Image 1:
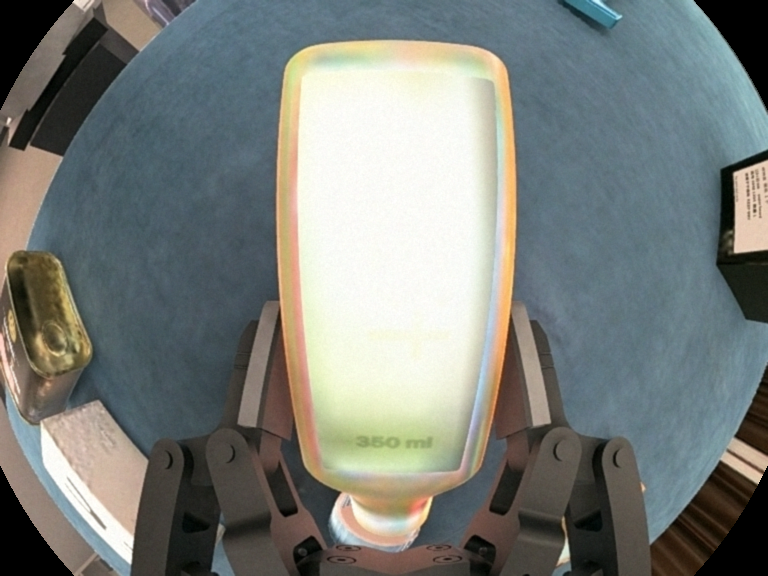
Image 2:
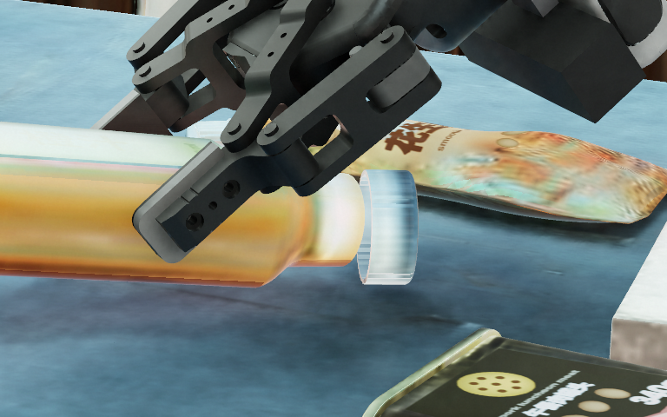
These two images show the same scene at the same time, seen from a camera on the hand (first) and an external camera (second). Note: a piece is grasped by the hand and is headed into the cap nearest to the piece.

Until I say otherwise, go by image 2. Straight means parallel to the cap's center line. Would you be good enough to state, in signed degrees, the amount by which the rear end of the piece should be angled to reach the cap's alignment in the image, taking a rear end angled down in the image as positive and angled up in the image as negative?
+3°
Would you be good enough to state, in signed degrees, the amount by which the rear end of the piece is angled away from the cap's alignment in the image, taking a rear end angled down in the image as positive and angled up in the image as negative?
-3°
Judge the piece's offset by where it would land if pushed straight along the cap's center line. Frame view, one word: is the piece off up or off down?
up
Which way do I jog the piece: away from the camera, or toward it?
toward
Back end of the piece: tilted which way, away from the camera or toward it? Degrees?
Toward the camera, 21°
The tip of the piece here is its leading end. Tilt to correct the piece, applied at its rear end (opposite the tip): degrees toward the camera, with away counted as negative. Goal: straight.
-21°
